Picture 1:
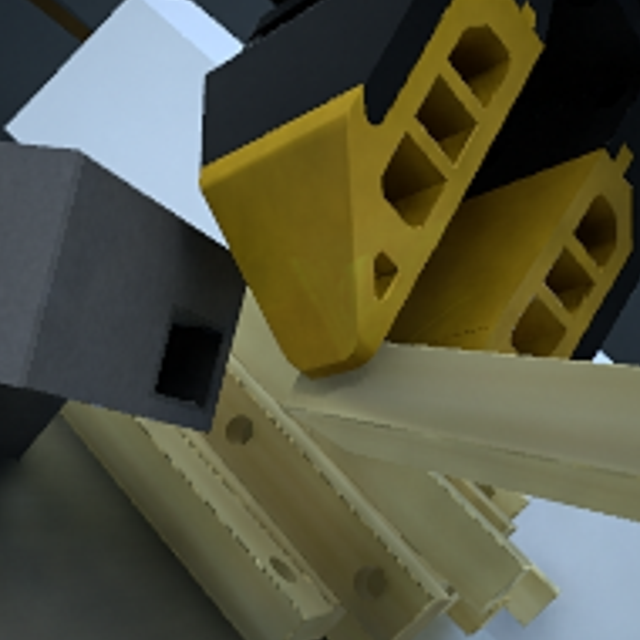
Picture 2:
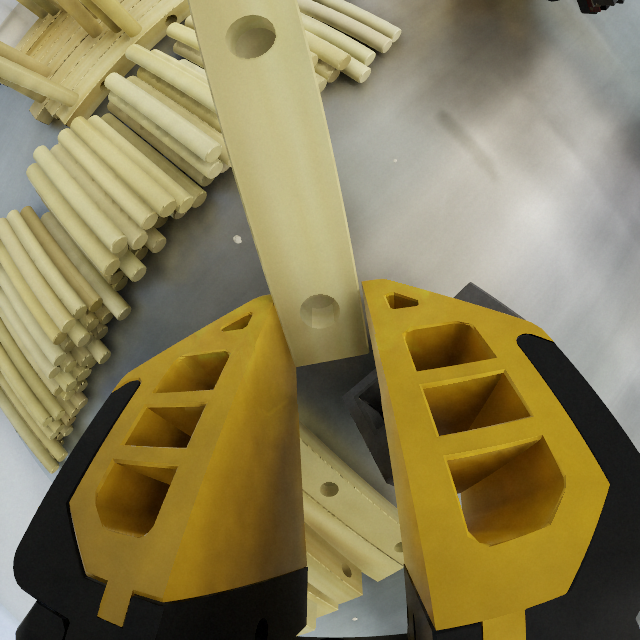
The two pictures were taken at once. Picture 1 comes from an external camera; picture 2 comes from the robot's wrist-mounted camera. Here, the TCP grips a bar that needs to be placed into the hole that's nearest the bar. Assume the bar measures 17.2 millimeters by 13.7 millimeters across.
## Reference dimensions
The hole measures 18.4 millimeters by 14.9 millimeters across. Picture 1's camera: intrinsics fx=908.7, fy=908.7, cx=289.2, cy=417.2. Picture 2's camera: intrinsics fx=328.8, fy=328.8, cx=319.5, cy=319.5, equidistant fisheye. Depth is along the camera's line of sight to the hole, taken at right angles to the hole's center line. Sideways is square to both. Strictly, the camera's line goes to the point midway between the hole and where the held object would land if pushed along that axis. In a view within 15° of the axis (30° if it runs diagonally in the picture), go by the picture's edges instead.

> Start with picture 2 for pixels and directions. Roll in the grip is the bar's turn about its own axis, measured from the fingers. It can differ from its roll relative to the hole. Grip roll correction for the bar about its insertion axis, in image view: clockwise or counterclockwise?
clockwise
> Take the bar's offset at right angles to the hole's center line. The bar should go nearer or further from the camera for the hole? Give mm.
Nearer, 0.6 mm.
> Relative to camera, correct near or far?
Near
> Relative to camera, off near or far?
Far
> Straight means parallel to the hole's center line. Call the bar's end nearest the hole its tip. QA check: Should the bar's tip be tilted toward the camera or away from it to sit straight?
The tip should be tilted 6° toward the camera.
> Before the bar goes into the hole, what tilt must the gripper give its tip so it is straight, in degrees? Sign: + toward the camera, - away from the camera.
+6°
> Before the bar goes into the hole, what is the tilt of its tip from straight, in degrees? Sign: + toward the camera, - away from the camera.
-6°
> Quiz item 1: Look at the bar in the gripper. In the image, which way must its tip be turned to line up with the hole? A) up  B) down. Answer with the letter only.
A
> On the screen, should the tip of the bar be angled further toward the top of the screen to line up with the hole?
Yes
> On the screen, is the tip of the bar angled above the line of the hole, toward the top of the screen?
No
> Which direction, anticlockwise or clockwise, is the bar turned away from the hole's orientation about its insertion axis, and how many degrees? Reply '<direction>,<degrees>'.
clockwise,15
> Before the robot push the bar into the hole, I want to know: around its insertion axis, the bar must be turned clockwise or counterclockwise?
Counterclockwise
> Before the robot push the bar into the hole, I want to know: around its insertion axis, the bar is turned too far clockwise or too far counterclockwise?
Too far clockwise
